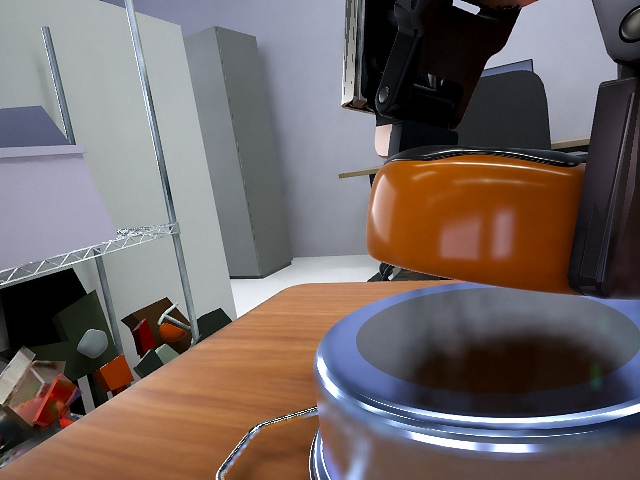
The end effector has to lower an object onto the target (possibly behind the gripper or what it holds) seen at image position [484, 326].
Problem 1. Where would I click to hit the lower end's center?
(484, 271)

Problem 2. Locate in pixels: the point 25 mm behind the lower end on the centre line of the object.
(498, 169)

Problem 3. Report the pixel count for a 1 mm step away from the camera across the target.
1.5

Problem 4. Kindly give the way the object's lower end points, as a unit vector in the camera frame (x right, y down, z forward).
[-0.12, 0.99, 0.08]

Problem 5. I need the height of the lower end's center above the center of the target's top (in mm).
15 mm

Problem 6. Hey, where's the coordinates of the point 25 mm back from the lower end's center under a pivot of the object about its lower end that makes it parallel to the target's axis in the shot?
(474, 169)

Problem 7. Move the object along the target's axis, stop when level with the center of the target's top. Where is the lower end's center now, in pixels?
(489, 328)

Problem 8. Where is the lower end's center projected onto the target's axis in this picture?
(479, 270)

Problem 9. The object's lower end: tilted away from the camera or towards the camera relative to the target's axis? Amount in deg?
towards, 10°

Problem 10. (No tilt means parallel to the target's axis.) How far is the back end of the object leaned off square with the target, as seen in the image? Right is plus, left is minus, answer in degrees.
13°

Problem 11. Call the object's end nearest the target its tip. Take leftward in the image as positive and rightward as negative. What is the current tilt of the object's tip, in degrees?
13°

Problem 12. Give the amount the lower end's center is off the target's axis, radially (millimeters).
1 mm
